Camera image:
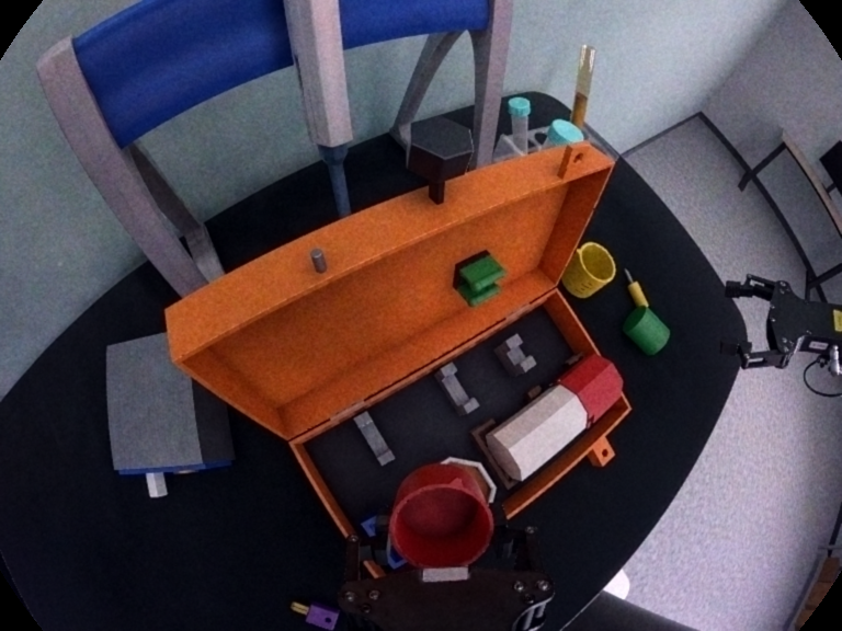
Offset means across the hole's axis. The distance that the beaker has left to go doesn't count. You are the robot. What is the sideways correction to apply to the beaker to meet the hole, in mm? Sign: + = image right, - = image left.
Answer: +27.0 mm
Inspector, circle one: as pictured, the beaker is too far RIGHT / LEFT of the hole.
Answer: Left
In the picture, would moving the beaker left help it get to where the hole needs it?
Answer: No
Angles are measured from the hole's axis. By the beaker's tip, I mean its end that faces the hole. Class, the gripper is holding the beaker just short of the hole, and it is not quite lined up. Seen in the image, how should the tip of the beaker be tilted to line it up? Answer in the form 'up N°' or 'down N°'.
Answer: down 10.2°
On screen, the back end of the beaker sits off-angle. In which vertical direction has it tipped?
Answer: Down
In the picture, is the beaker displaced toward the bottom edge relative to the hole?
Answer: No
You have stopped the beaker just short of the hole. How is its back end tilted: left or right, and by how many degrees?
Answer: Left, 9.0°
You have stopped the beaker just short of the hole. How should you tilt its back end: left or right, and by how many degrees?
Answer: Right, 9.0°
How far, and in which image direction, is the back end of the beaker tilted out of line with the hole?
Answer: 9.0° to the left
